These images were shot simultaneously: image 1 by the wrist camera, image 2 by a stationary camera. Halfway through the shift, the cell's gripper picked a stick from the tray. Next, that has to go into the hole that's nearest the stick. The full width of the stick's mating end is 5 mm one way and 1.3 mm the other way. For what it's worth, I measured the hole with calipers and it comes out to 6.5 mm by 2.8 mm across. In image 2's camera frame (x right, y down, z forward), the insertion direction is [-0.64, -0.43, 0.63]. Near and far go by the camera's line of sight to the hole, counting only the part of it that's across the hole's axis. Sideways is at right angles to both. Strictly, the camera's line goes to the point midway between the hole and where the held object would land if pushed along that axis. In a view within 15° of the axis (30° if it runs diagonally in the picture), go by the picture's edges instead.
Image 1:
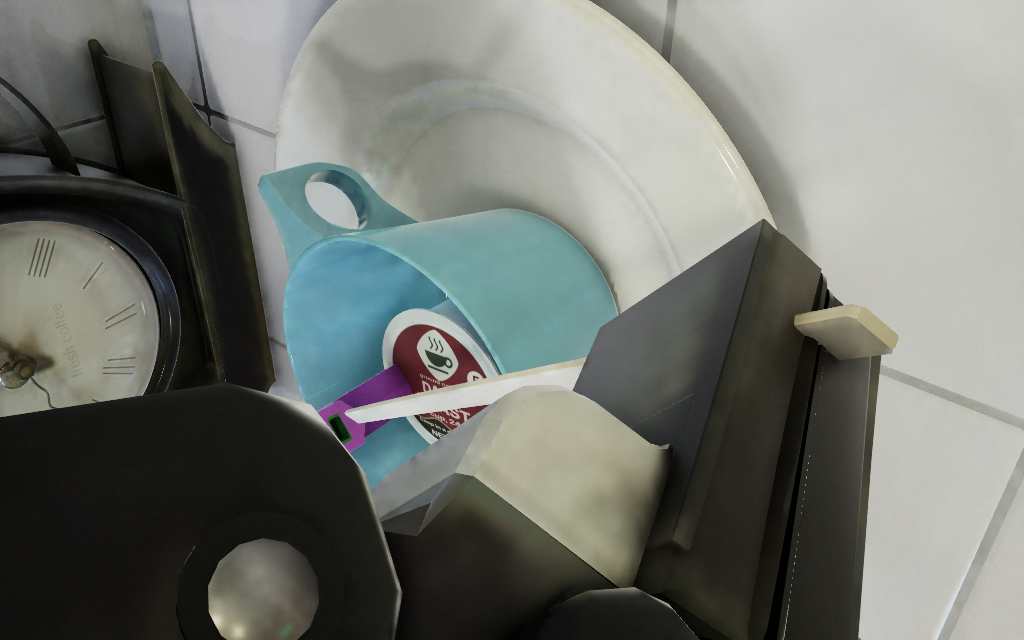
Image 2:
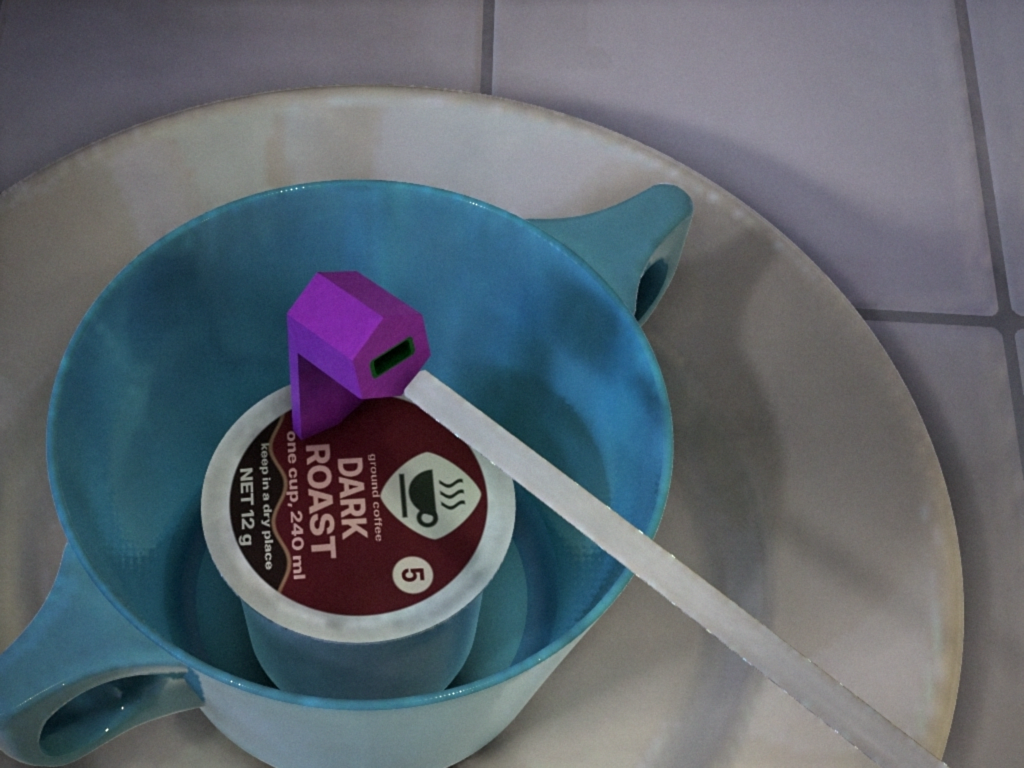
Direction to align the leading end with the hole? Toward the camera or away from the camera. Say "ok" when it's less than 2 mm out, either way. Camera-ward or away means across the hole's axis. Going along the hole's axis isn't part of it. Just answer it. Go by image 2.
Toward
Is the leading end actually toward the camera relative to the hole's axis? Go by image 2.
No
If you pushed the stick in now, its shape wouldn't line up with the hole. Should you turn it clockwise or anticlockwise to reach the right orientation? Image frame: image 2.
Turn it clockwise.
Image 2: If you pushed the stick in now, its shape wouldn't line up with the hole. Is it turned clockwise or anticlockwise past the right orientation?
It's turned anticlockwise past it.
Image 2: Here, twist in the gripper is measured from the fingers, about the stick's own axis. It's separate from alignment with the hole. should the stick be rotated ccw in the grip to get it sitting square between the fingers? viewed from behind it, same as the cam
no
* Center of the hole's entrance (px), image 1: (339, 429)
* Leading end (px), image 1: (352, 416)
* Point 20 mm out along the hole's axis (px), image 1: (353, 426)
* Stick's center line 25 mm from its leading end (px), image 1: (375, 413)
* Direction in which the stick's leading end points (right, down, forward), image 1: [-0.38, 0.14, 0.92]
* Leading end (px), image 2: (414, 382)
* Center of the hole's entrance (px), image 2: (392, 357)
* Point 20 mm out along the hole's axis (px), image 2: (479, 418)
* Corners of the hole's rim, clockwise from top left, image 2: (373, 361), (408, 339), (411, 353), (376, 376)
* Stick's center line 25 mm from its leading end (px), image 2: (521, 465)
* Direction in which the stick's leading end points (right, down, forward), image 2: [-0.62, -0.46, 0.63]
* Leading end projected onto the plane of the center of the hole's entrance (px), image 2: (403, 374)
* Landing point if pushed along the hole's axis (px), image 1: (351, 417)
